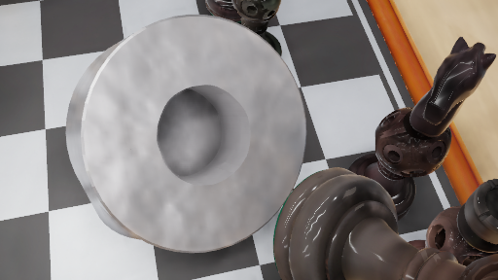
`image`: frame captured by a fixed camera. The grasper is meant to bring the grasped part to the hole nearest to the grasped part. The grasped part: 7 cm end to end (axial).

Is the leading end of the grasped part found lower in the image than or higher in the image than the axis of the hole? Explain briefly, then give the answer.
Leading end at x=323, y=231, hole at x=205, y=134
Gap along the axis ≈ 57.3 mm
Pushed straight in, it lands at x=222, y=193
Its miss has a component of 52.8 px down in the image
Scale that way ≈ 3.21 px/mm
Offset = 52.8 / 3.21 = 16.4 mm
Answer: lower
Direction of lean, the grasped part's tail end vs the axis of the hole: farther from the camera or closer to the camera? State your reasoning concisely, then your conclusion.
If it were straight, the grasped part would be seen about 36° from end-on
It's seen about 46° from end-on
Its tail end leans 46 - 36 = 10° farther from the camera, so its leading end points closer to the camera
Answer: farther
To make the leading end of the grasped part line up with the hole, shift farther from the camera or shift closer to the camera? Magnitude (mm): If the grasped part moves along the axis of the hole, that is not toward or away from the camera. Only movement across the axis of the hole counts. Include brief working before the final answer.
Leading end at x=323, y=231, hole at x=205, y=134
Gap along the axis ≈ 57.3 mm
Pushed straight in, it lands at x=222, y=193
Its miss has a component of 30.7 px farther from the camera
Scale that way ≈ 2.97 px/mm
Offset = 30.7 / 2.97 = 10.3 mm
Answer: closer, 10.3 mm
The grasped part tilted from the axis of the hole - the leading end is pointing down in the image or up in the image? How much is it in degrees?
up, 4 degrees
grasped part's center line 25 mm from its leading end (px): x=418, y=274
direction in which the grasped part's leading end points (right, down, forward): [-0.55, -0.16, 0.82]
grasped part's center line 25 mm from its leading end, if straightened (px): x=404, y=261
